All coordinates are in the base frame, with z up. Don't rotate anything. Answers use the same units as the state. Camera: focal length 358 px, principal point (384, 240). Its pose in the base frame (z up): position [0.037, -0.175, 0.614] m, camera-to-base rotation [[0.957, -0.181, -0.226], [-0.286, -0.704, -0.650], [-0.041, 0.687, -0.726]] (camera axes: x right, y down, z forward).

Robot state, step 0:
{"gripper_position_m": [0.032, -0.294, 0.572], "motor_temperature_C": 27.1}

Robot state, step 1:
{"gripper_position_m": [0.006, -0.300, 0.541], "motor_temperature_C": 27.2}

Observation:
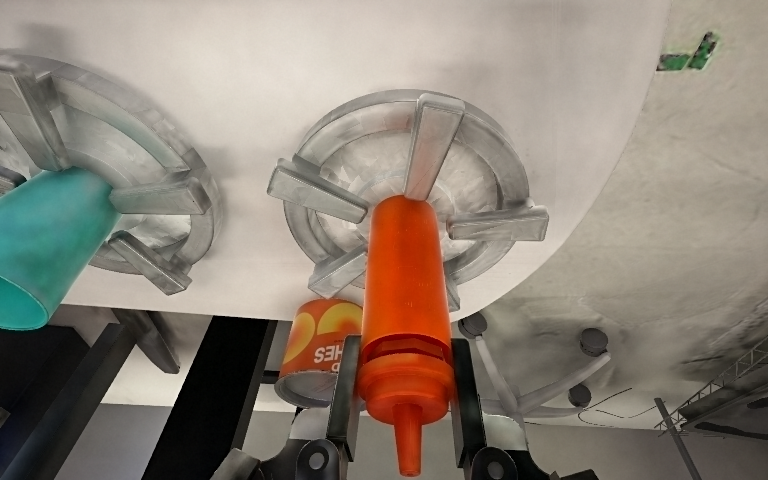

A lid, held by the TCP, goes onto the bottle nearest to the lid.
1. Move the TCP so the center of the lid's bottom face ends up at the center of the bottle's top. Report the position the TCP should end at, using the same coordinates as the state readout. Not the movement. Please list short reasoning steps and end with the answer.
Now at [0.006, -0.300, 0.541]
Move by [0.000, 0.000, -0.003]
x: 0.006 + 0.000 = 0.006
y: -0.300 + 0.000 = -0.300
z: 0.541 - 0.003 = 0.538
Answer: [0.006, -0.300, 0.538]
